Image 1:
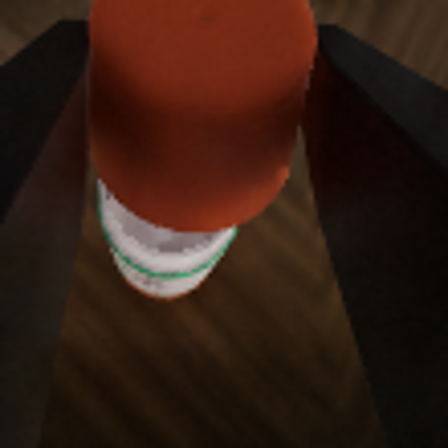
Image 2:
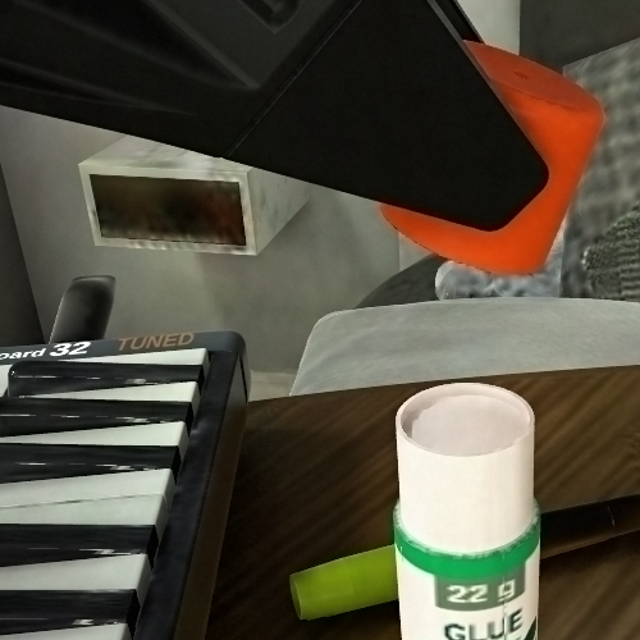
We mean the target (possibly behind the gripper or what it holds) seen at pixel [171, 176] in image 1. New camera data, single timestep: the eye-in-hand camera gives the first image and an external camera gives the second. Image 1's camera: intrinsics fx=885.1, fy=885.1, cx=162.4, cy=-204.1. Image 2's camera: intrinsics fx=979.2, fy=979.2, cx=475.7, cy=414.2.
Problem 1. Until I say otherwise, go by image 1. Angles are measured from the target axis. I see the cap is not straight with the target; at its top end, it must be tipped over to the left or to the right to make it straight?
It must be tipped to the left.

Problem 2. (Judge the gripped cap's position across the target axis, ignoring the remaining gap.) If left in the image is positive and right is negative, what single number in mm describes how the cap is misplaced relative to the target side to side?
-2 mm

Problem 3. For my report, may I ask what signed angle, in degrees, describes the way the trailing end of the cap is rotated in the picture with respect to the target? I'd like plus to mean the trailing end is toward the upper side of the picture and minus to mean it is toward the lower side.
+21°
